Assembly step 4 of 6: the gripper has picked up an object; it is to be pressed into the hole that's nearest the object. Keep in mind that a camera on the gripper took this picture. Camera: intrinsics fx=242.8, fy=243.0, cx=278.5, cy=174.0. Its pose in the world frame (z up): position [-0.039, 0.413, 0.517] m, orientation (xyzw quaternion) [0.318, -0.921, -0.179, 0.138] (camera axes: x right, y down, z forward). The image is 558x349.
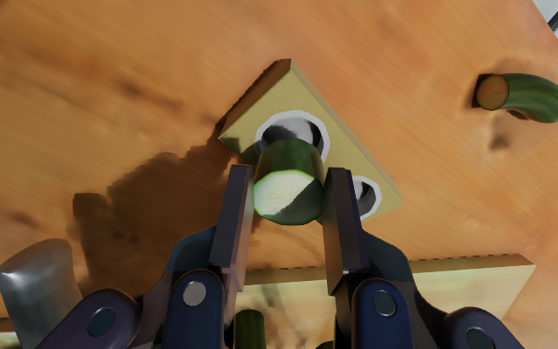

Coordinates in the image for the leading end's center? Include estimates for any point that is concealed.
x=290, y=166
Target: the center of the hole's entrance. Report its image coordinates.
x=292, y=146
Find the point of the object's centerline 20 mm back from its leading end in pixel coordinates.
x=288, y=195
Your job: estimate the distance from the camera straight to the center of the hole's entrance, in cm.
12.5 cm
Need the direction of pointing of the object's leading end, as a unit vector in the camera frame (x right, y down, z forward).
[0.08, -0.61, 0.79]
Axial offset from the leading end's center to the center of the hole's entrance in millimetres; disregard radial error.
14 mm
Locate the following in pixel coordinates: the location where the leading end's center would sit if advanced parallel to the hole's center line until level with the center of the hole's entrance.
x=291, y=150
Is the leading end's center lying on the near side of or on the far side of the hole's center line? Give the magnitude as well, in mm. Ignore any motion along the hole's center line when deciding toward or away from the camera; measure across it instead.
far side, 3 mm
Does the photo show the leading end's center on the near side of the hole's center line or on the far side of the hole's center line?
far side
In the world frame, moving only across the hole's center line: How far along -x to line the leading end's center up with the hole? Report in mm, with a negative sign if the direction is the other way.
-1
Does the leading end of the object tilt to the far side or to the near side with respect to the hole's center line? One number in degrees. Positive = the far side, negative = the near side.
1.0
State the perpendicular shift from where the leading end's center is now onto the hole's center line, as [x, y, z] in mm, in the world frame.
[1.4, -2.2, 0.7]
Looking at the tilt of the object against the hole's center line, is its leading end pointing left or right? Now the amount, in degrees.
right, 1.0°
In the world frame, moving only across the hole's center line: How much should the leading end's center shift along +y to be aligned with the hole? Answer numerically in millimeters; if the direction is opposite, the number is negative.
-2
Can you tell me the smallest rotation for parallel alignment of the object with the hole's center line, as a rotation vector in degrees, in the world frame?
[0, -1, 0]
